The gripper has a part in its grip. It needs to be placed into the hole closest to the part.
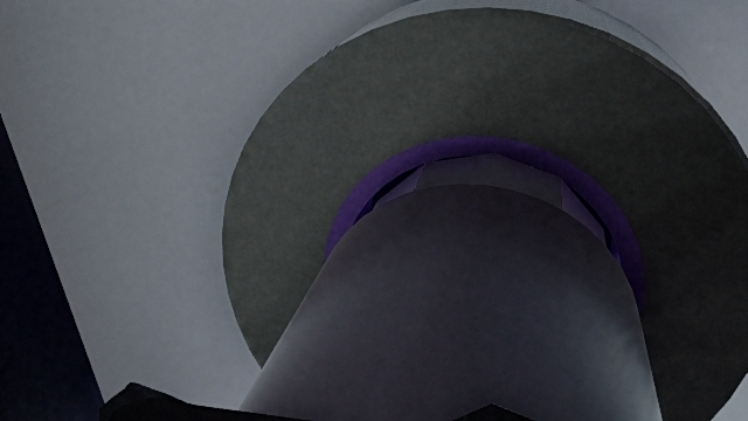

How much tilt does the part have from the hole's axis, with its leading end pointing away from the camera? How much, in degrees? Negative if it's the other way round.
0

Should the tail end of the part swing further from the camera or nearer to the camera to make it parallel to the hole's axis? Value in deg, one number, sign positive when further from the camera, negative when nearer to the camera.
0

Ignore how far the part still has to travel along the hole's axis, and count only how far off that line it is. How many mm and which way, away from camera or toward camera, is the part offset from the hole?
6.1 mm toward the camera.

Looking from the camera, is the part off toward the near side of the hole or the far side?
Near side
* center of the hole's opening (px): [477, 286]
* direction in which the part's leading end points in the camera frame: [0.21, -0.38, 0.90]
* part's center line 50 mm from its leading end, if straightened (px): [460, 387]
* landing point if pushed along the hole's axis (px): [481, 266]
